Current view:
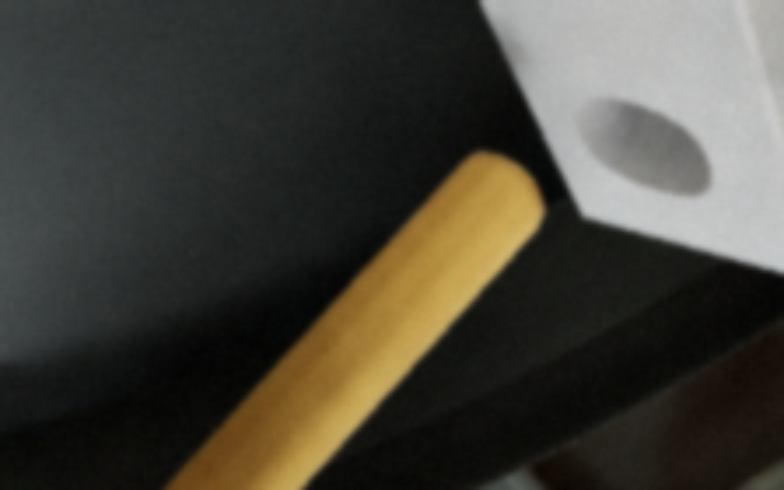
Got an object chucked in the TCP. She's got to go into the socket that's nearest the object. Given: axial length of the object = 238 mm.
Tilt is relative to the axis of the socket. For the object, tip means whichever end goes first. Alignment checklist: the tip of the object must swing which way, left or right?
left

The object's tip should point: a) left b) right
a

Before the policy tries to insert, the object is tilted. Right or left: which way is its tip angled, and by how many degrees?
Right, 9 degrees

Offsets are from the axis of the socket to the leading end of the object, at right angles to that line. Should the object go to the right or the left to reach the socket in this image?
The right

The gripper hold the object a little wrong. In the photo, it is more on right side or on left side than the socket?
Left side

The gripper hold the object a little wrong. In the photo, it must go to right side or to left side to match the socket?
Right side
